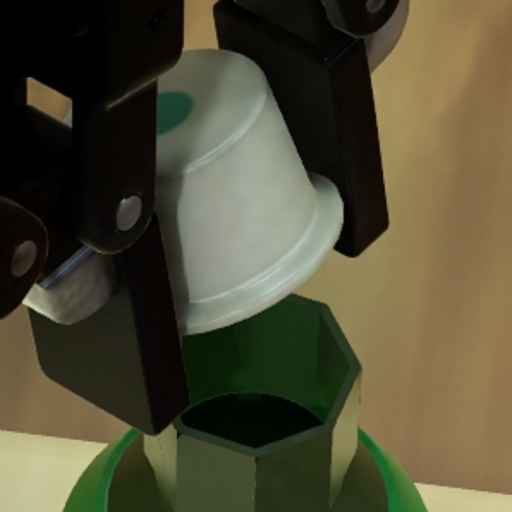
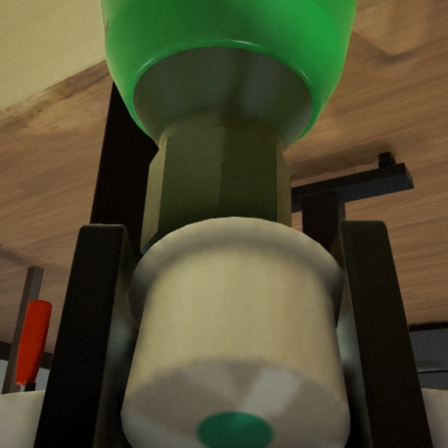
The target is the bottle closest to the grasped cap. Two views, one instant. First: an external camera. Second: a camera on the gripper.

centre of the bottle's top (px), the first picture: [253, 367]
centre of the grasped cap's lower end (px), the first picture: [218, 252]
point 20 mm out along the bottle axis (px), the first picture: [255, 280]
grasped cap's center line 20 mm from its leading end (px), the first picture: [165, 135]
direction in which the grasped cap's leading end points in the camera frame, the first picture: [0.31, 0.76, 0.57]
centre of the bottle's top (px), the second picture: [216, 255]
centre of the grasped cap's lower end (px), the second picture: [238, 302]
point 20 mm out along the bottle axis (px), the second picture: [211, 362]
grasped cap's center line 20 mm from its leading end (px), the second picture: [234, 410]
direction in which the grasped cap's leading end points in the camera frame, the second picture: [0.04, -0.59, 0.80]
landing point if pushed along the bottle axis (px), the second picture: [240, 234]
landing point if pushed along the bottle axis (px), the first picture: [217, 305]
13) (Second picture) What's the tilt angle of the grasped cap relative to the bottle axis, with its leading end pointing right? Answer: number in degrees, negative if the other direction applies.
1
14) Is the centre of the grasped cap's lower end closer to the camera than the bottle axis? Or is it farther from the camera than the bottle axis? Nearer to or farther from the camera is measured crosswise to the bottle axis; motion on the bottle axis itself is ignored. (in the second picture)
closer
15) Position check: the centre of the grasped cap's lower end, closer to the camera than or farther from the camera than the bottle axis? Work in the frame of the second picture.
closer
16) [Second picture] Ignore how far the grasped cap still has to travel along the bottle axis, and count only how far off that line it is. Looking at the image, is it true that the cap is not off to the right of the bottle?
No
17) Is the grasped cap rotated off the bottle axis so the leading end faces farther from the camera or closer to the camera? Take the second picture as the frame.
farther
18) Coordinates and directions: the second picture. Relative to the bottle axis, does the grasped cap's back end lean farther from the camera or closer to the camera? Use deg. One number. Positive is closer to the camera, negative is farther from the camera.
27
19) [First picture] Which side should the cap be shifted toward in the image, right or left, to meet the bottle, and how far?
Right, 5 mm
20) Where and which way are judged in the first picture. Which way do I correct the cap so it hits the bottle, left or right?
right
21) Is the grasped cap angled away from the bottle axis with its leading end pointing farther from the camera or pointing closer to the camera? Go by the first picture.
closer
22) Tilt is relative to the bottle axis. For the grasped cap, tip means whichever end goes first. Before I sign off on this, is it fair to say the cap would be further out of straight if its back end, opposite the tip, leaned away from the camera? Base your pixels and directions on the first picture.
Yes
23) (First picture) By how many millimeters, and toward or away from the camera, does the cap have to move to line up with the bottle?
10 mm toward the camera.
